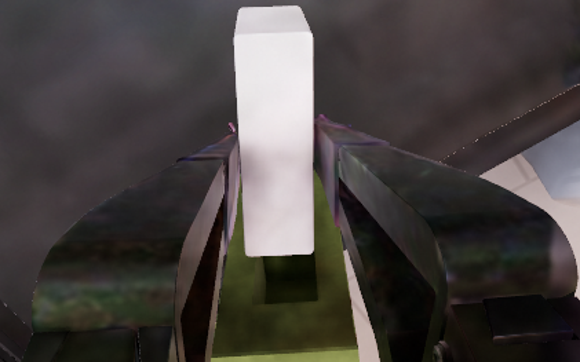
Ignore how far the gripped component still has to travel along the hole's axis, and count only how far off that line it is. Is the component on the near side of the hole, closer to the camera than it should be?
Yes
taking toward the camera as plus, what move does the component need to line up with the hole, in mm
-5.5 mm
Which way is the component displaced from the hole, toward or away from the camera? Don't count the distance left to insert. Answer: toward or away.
toward
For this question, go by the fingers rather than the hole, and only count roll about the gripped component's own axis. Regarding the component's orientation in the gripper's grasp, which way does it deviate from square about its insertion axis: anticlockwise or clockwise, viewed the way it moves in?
Clockwise
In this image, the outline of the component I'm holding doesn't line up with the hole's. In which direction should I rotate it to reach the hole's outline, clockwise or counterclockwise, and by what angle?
Clockwise, 4°.
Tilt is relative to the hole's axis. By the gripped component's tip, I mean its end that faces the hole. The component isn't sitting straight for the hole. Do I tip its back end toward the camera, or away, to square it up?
Toward
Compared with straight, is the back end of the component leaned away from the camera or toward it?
Away from the camera
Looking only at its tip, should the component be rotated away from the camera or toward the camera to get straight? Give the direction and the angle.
Away from the camera, 2°
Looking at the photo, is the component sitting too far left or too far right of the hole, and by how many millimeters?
Too far left, 0.8 mm
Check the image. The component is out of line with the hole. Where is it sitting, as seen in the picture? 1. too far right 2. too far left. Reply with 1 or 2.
2
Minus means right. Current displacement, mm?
0.8 mm
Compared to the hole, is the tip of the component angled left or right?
Left.
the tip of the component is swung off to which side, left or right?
left
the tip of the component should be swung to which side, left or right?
right
